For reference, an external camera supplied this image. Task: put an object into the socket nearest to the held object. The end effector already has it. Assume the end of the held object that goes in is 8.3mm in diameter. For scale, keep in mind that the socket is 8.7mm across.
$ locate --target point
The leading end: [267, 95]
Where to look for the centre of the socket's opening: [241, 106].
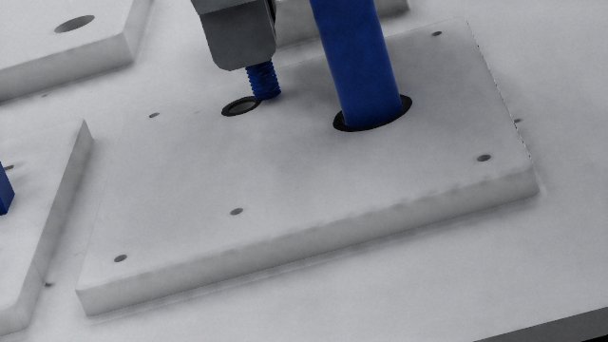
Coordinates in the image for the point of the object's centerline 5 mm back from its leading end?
[262, 79]
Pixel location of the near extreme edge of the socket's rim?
[243, 111]
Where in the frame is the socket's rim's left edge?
[227, 110]
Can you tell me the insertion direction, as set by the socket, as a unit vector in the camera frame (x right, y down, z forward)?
[0.29, 0.86, 0.41]
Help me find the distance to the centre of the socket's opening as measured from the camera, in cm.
35.8 cm
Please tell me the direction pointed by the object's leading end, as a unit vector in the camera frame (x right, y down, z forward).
[0.28, 0.88, 0.39]
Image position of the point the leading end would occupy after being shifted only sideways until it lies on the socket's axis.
[240, 102]
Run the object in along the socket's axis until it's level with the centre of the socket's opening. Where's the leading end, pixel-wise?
[268, 98]
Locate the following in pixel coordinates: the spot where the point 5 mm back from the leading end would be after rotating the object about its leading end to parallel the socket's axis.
[262, 79]
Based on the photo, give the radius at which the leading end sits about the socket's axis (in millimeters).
8.5 mm
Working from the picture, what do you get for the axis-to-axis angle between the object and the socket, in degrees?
1°
